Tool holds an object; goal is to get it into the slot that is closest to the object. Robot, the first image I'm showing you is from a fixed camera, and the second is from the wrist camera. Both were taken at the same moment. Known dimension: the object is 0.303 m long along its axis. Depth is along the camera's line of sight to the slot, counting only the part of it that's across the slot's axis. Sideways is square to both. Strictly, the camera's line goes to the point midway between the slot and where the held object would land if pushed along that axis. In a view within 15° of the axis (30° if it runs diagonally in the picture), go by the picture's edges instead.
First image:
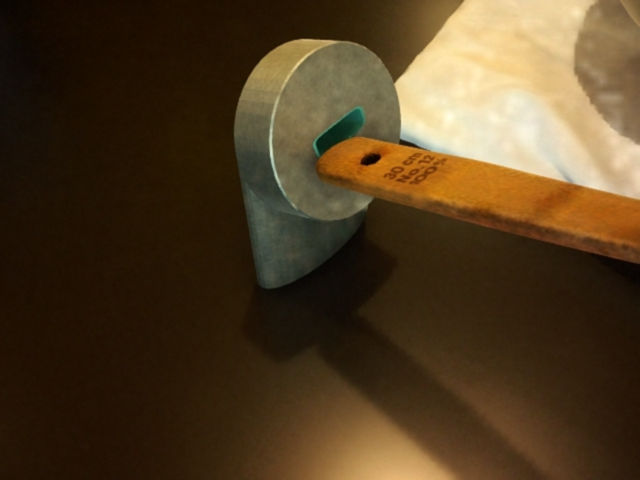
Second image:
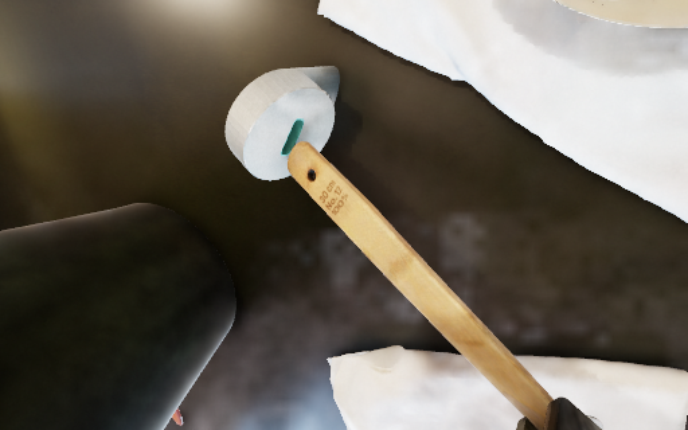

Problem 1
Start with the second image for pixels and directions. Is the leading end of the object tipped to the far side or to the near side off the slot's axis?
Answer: Near side
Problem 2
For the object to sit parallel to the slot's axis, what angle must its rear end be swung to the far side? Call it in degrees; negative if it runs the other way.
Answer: -2
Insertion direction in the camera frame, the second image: [-0.63, -0.66, 0.40]
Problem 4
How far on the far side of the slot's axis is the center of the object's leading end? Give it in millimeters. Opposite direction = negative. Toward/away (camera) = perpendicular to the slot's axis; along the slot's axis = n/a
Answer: 7.9
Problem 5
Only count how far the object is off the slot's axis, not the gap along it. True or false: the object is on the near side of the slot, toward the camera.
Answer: False
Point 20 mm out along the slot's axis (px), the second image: (314, 159)
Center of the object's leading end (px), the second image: (294, 152)
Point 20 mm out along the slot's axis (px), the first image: (382, 139)
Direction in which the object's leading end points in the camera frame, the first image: [-0.66, -0.21, 0.72]
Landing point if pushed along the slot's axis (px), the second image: (292, 150)
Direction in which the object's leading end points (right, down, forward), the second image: [-0.64, -0.67, 0.37]
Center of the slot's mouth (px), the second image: (292, 137)
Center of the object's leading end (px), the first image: (331, 157)
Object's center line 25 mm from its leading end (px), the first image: (384, 169)
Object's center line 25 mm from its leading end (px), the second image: (320, 180)
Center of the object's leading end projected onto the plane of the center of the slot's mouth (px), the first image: (327, 156)
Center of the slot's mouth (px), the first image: (340, 133)
